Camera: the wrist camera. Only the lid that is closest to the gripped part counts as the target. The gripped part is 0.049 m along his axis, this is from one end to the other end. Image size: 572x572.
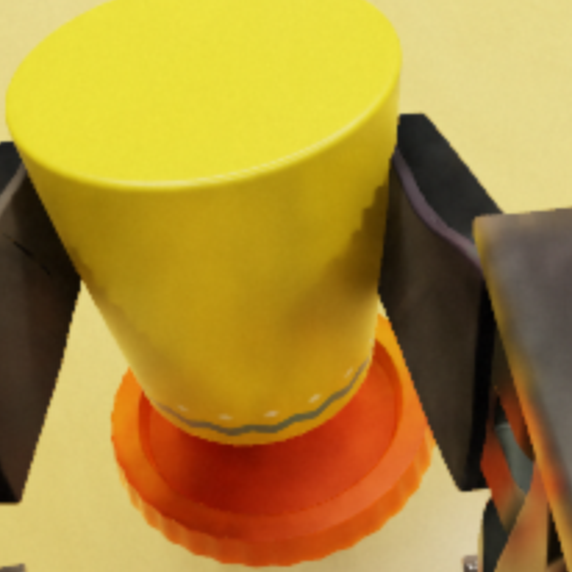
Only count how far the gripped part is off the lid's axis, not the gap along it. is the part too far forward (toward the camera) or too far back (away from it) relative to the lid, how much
too far back, 5 mm

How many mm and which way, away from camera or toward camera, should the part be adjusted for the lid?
5 mm toward the camera.

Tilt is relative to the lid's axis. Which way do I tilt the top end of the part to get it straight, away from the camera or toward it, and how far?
Away from the camera, 4 degrees

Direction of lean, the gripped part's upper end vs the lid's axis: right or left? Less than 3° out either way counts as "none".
none

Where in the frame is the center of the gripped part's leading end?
(253, 345)

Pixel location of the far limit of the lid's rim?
(245, 309)

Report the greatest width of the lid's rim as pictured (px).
261 px

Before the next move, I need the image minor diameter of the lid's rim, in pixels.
201 px

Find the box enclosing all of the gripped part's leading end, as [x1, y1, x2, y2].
[137, 261, 373, 446]

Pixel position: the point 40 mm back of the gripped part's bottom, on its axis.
(210, 124)

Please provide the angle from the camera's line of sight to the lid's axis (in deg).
37°

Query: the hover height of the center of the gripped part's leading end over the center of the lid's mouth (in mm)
8 mm

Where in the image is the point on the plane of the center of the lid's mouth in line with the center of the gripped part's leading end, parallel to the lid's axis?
(261, 376)

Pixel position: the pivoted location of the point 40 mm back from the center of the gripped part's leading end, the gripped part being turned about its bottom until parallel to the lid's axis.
(201, 114)
